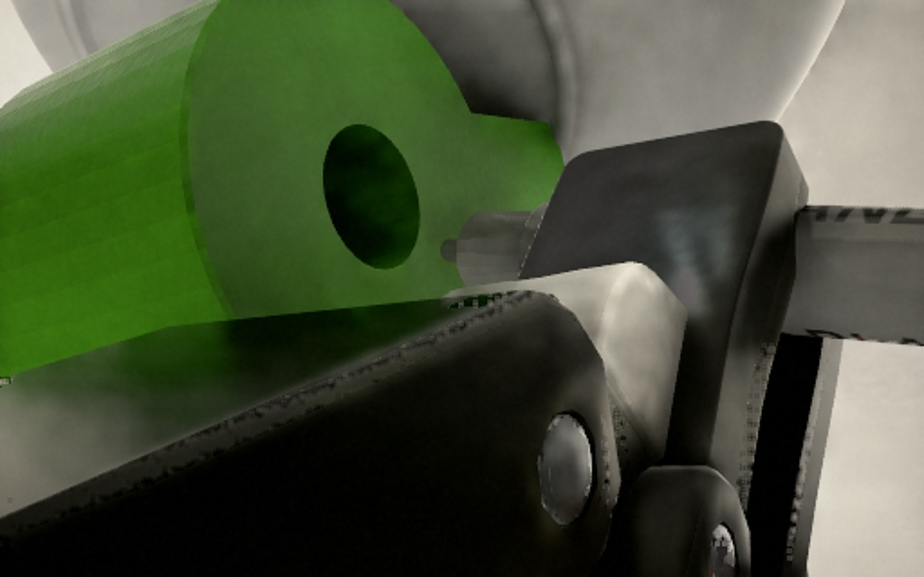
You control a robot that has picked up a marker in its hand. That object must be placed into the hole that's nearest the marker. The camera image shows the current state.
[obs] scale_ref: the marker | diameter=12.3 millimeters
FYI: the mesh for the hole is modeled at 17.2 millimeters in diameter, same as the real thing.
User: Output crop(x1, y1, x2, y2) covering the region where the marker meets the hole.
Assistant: crop(290, 0, 750, 460)
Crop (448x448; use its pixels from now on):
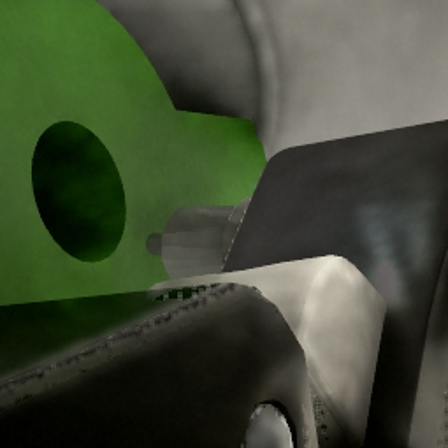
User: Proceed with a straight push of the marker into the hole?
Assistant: Not yet. Tilt the marker's tail end 11.4 deg toward the top of the picture and 10.8 deg further from the camera, pivoting on its leading end. Move the marker 8.1 mm toward the top of the picture and 6.1 mm nearer to the camera. Then push it straight in.
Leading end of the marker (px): [148, 243]
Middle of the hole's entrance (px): [81, 191]
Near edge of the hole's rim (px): [35, 201]
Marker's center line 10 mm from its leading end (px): [210, 247]
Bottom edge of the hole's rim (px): [100, 261]
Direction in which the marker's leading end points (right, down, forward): [-0.73, -0.07, 0.68]
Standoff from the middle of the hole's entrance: 3.3 mm
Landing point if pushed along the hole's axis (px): [127, 248]
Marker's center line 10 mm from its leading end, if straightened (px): [216, 227]
